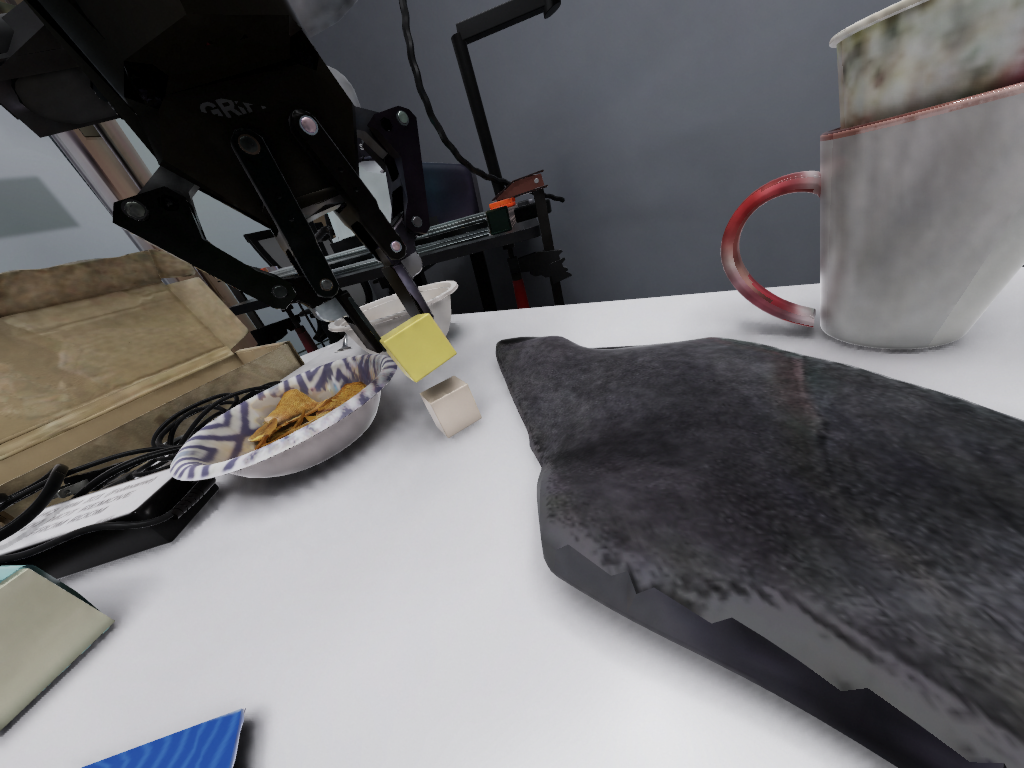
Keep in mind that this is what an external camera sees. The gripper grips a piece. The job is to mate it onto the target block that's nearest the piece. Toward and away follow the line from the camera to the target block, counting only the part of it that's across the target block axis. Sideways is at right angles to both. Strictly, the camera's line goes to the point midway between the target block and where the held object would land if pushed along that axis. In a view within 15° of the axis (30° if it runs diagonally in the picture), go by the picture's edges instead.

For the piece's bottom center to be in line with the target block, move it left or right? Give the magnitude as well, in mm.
Right, 1.3 mm
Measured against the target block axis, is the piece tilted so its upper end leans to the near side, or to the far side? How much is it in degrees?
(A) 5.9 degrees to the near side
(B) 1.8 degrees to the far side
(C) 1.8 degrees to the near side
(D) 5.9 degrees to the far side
D
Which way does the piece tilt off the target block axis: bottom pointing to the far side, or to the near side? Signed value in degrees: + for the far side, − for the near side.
-5.9
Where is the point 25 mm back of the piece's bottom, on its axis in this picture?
(406, 330)
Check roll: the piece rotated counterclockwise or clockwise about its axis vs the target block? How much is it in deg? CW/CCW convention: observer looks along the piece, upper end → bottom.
Clockwise, 1.2 degrees
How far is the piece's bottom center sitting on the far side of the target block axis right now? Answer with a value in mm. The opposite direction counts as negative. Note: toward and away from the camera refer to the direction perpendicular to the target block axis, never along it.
-2.2
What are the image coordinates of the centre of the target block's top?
(442, 388)
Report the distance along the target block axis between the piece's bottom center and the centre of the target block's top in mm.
18.3 mm
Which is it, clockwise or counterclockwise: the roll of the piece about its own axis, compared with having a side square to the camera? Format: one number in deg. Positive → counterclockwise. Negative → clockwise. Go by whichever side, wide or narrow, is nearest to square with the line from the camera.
8.7
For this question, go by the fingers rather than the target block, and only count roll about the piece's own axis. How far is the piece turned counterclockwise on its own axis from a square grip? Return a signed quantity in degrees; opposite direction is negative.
-6.0
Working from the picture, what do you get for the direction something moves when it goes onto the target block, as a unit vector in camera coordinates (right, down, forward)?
[0.26, 0.85, 0.47]
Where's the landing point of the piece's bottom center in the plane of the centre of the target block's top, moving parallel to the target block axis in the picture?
(441, 390)
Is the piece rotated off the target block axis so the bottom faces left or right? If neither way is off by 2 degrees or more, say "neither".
Right
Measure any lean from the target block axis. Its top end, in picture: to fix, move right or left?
right
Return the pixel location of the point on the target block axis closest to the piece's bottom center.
(432, 363)
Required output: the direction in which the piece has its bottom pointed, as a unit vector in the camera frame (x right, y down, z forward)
[0.46, 0.79, 0.41]
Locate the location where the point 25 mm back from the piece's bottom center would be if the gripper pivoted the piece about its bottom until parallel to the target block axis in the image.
(414, 327)
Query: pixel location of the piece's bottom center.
(430, 365)
